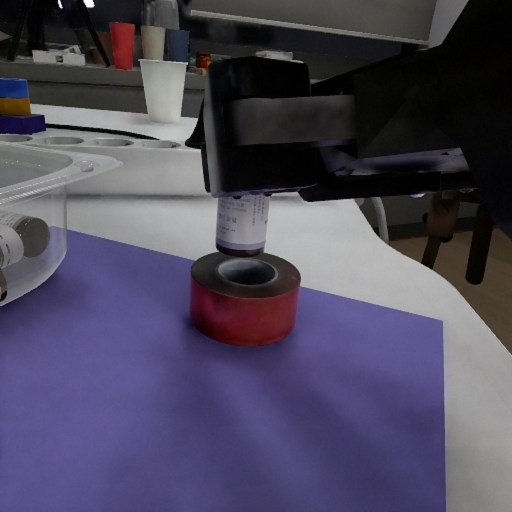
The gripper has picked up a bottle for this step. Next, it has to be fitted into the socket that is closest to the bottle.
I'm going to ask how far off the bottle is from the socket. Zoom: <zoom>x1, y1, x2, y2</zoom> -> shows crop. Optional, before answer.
<zoom>200, 180, 340, 320</zoom>
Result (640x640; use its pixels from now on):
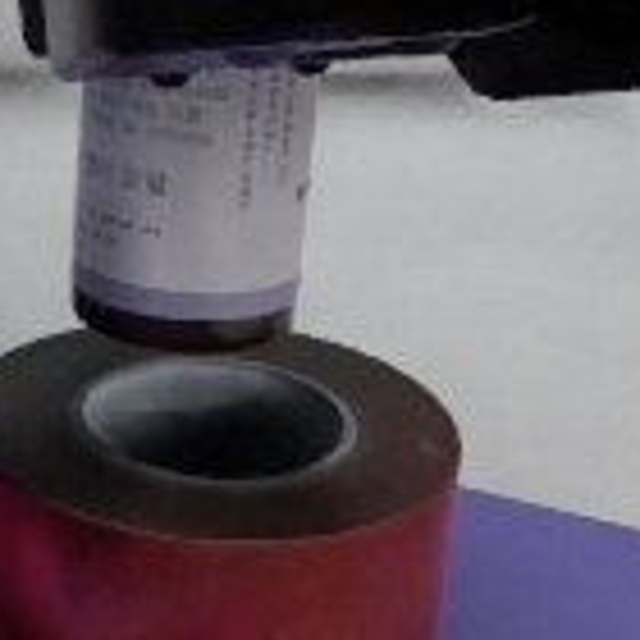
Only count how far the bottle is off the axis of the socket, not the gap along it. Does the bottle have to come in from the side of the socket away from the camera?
Yes
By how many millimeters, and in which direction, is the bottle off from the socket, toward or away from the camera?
5.6 mm away from the camera
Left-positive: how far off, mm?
4.3 mm
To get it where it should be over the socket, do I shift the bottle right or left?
right
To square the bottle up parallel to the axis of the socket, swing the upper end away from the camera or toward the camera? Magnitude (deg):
toward, 3 deg
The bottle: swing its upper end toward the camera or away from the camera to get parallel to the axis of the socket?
toward
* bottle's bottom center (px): [182, 318]
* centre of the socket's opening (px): [216, 416]
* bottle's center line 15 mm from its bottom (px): [192, 179]
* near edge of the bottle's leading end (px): [178, 357]
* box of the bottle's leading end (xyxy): [70, 282, 292, 358]
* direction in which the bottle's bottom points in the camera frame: [-0.09, 0.94, 0.34]
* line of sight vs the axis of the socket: 64 deg
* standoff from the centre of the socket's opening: 8.3 mm
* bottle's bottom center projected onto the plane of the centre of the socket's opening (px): [176, 390]
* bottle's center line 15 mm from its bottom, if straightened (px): [191, 181]
